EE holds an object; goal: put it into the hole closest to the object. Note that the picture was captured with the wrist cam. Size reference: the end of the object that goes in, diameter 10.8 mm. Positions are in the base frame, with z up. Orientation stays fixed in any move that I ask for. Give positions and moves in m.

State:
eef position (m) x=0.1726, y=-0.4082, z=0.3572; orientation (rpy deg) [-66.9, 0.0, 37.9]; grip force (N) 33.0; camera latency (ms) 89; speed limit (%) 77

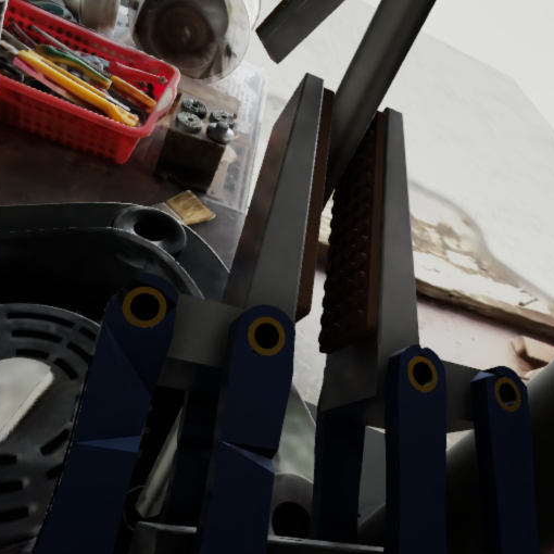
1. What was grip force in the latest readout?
33.0 N
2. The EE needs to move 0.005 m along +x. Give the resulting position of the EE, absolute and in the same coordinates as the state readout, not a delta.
x=0.1776, y=-0.4082, z=0.3572
